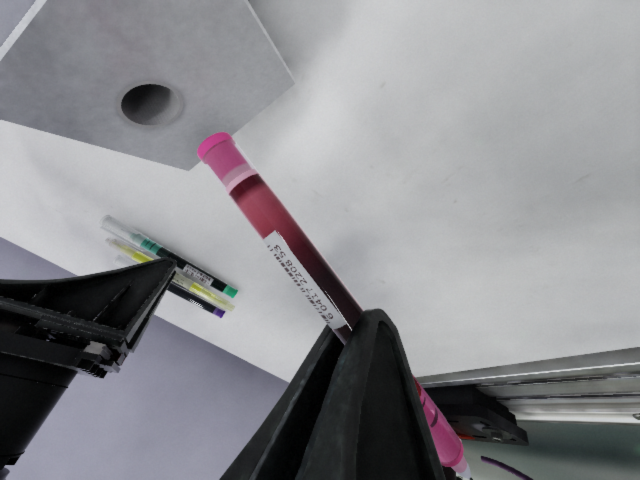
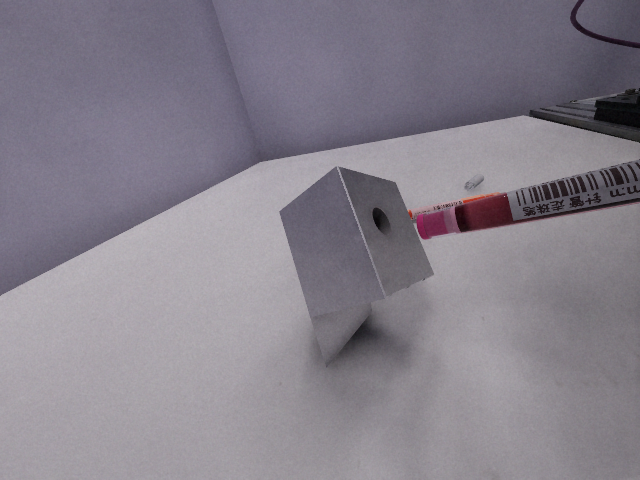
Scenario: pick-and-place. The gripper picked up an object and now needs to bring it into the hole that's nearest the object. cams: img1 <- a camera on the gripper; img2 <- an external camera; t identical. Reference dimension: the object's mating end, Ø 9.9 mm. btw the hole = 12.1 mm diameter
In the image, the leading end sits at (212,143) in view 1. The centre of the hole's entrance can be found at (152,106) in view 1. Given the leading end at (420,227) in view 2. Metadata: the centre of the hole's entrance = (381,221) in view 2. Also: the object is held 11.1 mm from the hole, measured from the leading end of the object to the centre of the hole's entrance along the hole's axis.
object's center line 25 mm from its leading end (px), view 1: (273,222)
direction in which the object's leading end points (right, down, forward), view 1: [-0.60, -0.79, -0.11]
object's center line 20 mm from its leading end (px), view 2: (483,214)
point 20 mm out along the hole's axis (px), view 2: (430,196)
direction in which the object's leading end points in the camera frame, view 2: [-0.76, 0.18, 0.63]
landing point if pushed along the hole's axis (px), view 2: (394,238)
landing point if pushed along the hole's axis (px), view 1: (192,107)
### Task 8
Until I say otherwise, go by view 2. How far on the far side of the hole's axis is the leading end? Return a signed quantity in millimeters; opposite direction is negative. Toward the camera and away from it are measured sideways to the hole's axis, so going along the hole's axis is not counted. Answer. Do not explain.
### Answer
3.6
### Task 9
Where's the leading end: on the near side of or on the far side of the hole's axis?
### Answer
far side
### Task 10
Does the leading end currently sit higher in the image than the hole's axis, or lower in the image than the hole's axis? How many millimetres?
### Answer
8.5 mm lower
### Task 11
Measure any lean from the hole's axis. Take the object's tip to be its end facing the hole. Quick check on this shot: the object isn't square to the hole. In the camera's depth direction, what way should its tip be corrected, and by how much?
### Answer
Away from the camera, 1.6°
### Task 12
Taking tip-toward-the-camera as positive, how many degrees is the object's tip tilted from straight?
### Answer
1.6 degrees
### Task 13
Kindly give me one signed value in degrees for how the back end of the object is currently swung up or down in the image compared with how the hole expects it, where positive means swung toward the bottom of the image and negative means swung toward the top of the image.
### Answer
+11.8°
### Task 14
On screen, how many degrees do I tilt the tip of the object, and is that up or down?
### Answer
11.8°, down
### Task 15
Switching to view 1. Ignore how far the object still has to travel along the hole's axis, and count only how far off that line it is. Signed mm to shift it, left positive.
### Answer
8.0 mm
